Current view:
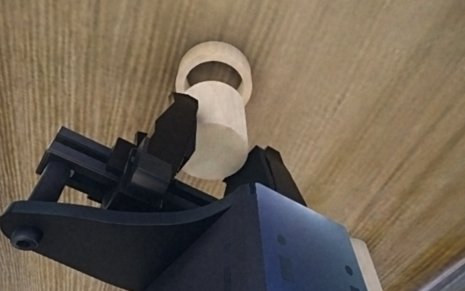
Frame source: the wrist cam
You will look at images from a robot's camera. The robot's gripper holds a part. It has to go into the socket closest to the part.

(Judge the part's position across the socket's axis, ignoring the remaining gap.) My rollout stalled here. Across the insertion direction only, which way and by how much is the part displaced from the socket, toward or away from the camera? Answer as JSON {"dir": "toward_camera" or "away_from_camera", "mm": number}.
{"dir": "toward_camera", "mm": 9.2}
